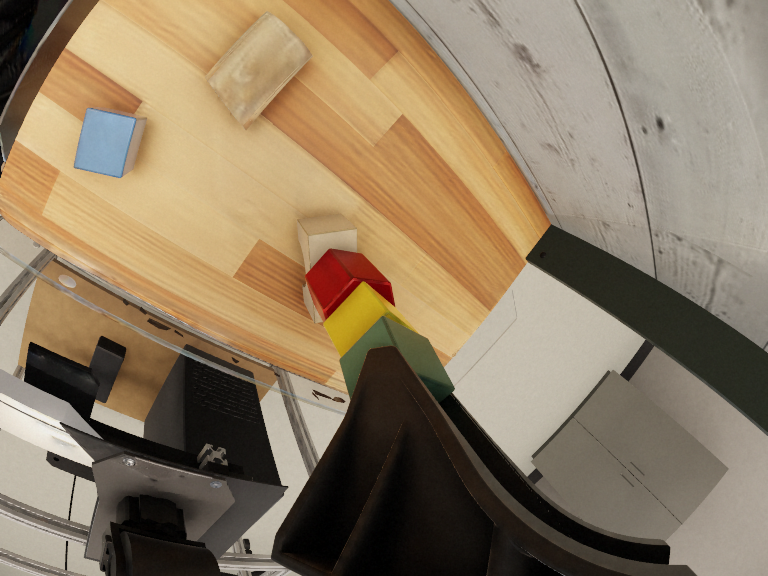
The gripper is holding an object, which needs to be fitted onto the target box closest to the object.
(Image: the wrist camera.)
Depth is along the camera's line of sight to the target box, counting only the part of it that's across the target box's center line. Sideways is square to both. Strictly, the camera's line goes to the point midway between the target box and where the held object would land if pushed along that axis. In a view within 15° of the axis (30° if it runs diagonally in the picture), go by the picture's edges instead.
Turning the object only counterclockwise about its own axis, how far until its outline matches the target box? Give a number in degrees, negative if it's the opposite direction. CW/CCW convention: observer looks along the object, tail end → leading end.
-9
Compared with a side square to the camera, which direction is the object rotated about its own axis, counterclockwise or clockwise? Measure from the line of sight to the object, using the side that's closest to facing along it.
Counterclockwise
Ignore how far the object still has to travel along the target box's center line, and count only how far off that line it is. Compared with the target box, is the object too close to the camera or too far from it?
Too close
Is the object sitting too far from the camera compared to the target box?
No
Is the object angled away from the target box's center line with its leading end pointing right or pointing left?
Right
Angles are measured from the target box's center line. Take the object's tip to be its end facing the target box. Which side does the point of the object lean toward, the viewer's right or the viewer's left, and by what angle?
The viewer's right, 10°
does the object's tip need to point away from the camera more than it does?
yes
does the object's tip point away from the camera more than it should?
no
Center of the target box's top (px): (384, 349)
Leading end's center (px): (384, 348)
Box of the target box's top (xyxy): [341, 310, 424, 382]
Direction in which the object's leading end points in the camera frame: [-0.29, -0.58, 0.76]
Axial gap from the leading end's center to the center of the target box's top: 4.5 mm
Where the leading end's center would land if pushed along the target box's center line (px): (379, 342)
